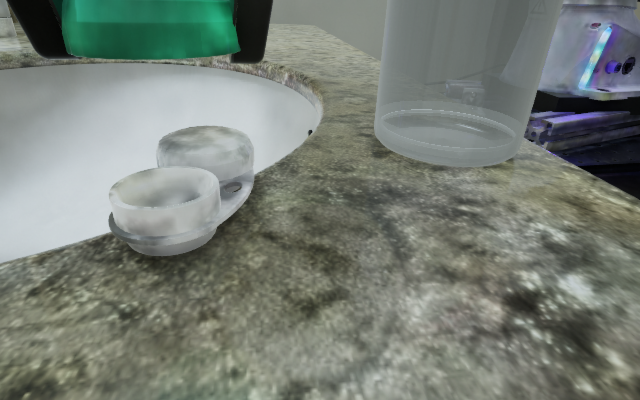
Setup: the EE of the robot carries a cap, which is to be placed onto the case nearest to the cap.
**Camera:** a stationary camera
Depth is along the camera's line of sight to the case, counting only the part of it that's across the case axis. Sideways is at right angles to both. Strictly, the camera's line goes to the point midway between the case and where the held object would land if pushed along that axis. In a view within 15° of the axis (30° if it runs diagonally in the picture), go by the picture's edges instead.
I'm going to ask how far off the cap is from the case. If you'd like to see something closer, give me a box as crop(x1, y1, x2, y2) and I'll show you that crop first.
crop(0, 0, 390, 390)
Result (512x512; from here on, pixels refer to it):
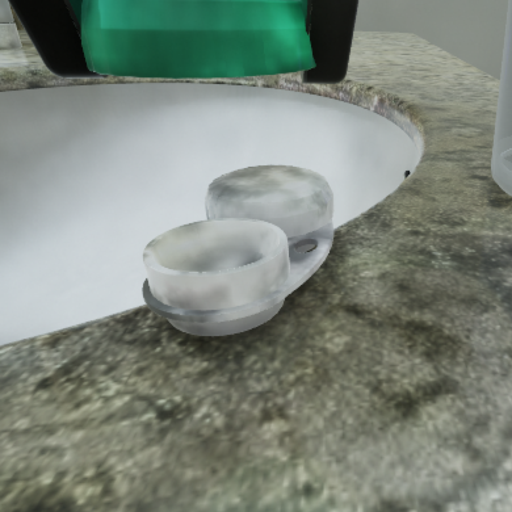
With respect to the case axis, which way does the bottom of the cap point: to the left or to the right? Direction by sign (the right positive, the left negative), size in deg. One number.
1
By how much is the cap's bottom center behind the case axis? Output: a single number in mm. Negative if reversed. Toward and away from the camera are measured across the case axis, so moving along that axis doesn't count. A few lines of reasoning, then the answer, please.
Bottom at (211, 66), case at (217, 242)
Gap along the axis ≈ 34.6 mm
Pushed straight on, it lands at (239, 268)
Its miss has a component of 27.5 px toward the viewer
Scale that way ≈ 2.28 px/mm
Offset = 27.5 / 2.28 = 12.1 mm
Answer: -12.1
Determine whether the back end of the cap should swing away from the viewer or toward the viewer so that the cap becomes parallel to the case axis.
Toward
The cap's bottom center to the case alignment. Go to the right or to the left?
Left
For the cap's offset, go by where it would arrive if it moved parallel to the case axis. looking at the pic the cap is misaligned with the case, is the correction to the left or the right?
to the left
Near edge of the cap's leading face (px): (215, 78)
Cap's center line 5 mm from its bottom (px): (205, 30)
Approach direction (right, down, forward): [-0.04, 0.89, 0.46]
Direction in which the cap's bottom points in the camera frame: [-0.01, 0.90, 0.44]
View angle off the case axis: 66°
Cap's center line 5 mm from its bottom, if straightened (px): (206, 30)
